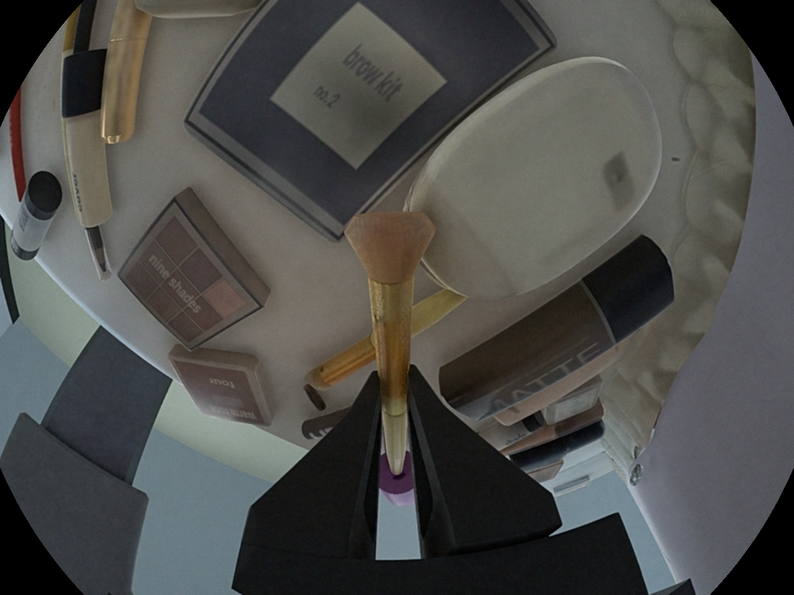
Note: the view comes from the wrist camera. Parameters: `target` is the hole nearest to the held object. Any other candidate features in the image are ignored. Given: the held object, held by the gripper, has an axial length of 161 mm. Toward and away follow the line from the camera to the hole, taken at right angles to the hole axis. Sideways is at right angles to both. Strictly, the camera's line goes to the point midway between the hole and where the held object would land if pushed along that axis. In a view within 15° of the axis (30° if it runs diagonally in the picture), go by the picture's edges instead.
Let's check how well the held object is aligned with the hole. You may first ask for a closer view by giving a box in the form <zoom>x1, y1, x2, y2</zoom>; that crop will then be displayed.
<zoom>350, 430, 450, 530</zoom>
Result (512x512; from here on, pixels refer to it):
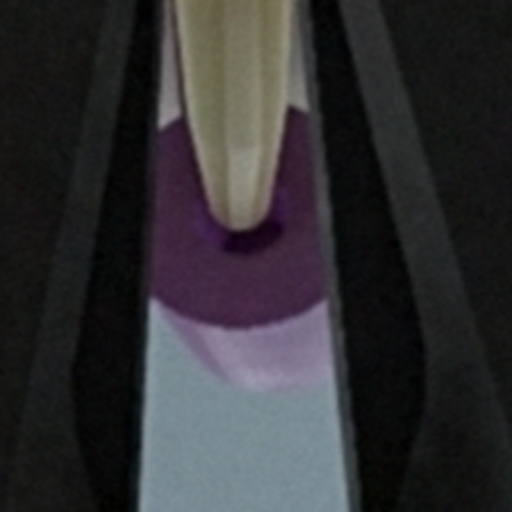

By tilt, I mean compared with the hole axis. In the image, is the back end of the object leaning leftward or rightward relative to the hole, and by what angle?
Rightward, 6.0°

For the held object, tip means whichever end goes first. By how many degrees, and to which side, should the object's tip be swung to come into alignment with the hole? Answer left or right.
6.0 degrees, right

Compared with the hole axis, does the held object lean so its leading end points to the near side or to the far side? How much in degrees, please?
near side, 0.3°

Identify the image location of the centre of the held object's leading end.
x=239, y=206

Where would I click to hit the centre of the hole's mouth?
x=241, y=209

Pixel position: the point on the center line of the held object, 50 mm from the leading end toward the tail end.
x=226, y=33

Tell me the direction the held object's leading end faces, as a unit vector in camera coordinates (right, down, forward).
[0.03, 0.80, 0.59]

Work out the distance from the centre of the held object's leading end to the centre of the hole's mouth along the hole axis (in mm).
1.8 mm

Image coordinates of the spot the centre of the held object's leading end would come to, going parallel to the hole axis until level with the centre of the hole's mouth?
x=241, y=210
